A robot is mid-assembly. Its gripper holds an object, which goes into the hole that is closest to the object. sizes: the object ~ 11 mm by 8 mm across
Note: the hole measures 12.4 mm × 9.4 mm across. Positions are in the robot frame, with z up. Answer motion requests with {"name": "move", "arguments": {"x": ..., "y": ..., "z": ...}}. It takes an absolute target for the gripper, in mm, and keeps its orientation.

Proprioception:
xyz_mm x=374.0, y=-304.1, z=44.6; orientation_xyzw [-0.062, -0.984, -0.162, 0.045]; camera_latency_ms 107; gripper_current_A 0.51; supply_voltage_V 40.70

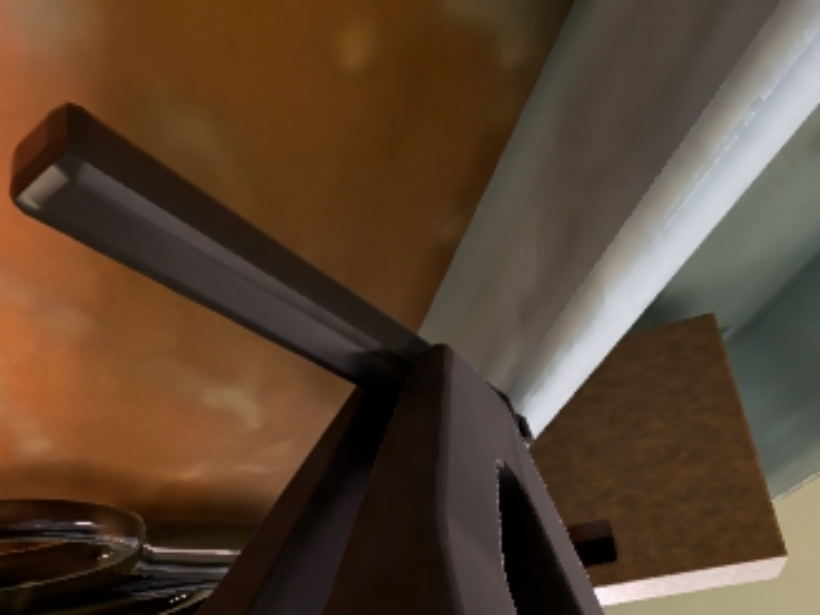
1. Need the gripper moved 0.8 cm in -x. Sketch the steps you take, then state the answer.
Now at x=374.0, y=-304.1, z=44.6
Move by x=-8.0, y=0.0, z=0.0
x: 374.0 - 8.0 = 366.0
y: -304.1 + 0.0 = -304.1
z: 44.6 + 0.0 = 44.6
Final answer: {"name": "move", "arguments": {"x": 366.0, "y": -304.1, "z": 44.6}}
